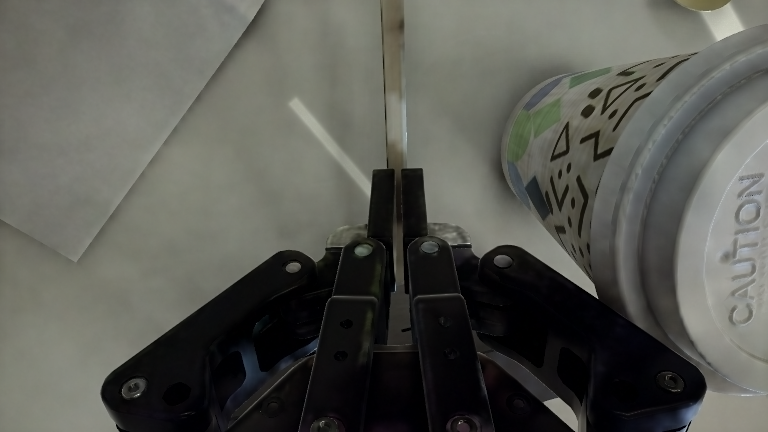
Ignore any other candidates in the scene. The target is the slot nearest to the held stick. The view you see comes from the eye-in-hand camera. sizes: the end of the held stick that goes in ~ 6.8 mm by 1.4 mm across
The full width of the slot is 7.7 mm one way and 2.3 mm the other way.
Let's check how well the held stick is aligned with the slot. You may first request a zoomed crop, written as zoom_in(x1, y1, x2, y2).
zoom_in(320, 220, 500, 400)
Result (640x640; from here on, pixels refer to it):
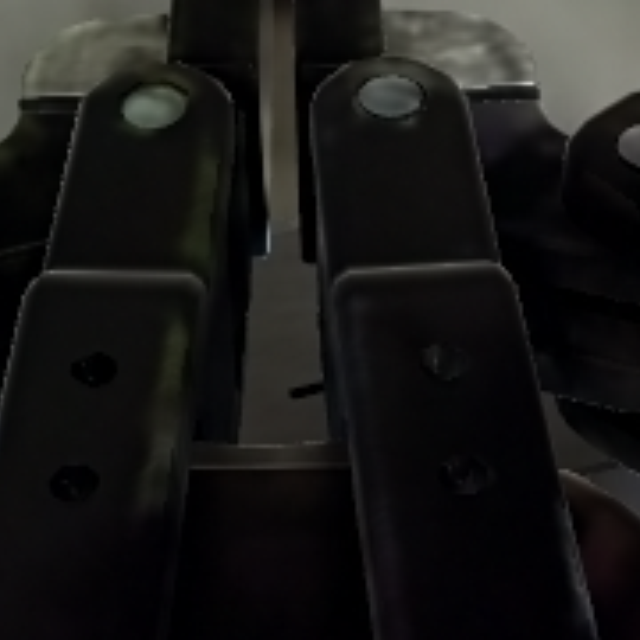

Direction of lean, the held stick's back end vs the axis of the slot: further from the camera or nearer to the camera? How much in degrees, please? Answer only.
6° nearer

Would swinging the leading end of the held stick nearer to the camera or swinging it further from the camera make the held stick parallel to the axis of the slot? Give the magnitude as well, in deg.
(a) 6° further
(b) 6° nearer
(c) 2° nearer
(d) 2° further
b

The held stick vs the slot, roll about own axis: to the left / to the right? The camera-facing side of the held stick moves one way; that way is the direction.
right

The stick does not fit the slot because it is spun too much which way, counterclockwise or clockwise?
counterclockwise

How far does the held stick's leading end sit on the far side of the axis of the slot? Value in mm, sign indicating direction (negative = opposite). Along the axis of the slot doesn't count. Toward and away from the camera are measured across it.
2

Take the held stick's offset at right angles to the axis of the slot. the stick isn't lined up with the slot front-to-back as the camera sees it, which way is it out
back, away from the camera

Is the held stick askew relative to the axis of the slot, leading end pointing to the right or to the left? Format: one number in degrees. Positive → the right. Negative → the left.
-8

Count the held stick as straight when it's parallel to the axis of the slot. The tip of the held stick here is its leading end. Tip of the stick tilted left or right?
Left

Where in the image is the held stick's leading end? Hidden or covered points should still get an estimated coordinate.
[286, 216]

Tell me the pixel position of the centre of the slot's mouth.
[327, 385]

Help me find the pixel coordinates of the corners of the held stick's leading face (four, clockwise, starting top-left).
[252, 220], [316, 207], [321, 213], [257, 226]

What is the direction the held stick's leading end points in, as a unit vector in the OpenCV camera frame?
[0.04, 0.92, 0.39]

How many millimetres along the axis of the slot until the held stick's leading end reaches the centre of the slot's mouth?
18 mm

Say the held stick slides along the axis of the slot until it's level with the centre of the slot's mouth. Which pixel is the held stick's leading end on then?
[318, 377]

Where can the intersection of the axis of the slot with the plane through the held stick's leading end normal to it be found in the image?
[295, 223]
